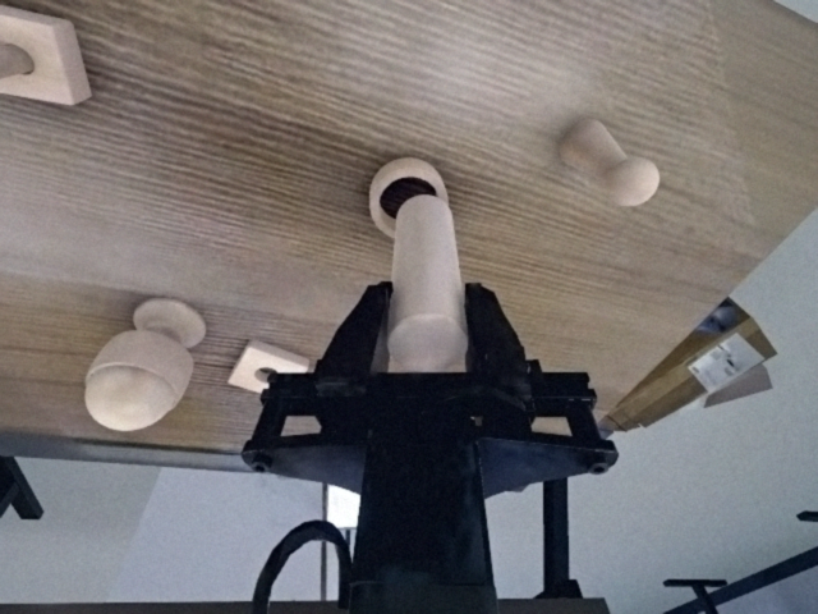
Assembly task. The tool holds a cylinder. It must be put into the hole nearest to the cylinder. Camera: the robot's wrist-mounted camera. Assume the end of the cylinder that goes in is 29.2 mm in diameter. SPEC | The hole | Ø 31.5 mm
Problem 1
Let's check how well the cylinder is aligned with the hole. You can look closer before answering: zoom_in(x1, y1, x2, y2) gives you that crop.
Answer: zoom_in(320, 110, 550, 340)
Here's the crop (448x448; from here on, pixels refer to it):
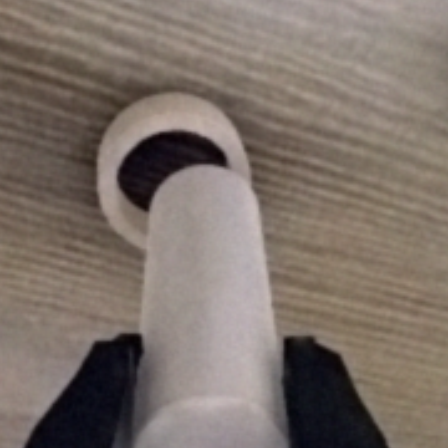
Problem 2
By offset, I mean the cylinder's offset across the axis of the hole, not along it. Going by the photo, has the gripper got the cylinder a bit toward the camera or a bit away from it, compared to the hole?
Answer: A bit away from the camera, 7.5 mm.
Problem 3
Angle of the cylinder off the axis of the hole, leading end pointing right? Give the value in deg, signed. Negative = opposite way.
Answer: 6
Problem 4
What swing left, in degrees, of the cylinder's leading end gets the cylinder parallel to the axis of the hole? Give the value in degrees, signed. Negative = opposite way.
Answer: 6
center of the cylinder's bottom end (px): [204, 215]
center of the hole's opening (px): [175, 188]
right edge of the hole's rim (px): [233, 175]
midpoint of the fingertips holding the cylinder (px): [209, 387]
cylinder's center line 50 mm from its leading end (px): [207, 327]
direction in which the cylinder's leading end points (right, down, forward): [0.02, -0.66, 0.76]
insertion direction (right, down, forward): [-0.08, -0.64, 0.76]
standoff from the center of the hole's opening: 3.7 mm
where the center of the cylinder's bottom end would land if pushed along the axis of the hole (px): [202, 208]
